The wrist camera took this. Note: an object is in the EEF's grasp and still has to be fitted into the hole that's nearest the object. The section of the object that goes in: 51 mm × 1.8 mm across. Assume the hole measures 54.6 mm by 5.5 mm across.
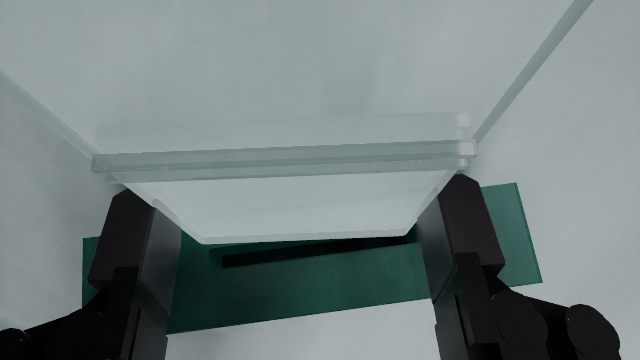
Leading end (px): [303, 236]
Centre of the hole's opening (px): [314, 245]
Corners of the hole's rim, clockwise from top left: [208, 248], [416, 221], [420, 242], [209, 270]
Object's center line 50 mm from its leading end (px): [288, 162]
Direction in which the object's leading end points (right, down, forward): [0.01, 0.33, 0.94]
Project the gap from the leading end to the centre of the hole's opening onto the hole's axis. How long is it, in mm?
Unclear from nearly end-on: about 0 to 8 mm. A look from the side would settle it.
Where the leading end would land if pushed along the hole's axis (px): [303, 239]
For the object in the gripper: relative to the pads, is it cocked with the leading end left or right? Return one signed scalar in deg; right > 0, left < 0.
0
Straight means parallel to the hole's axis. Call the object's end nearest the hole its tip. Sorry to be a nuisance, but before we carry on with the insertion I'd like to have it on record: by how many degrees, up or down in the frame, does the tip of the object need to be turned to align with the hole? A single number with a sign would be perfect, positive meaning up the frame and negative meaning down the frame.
+3°
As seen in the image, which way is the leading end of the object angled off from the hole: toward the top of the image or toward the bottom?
bottom
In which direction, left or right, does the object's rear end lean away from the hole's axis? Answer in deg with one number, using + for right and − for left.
-1
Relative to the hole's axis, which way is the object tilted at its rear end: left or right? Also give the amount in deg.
Left, 1 degree
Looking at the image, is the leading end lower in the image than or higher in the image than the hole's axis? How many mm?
Higher, 1.5 mm
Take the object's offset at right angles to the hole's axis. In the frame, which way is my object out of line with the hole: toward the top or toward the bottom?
top
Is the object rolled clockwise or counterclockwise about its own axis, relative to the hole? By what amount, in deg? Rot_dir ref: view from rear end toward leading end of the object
Clockwise, 5 degrees
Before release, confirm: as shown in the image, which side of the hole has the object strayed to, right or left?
Left
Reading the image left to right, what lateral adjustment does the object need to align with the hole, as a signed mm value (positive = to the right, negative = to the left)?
+2.9 mm
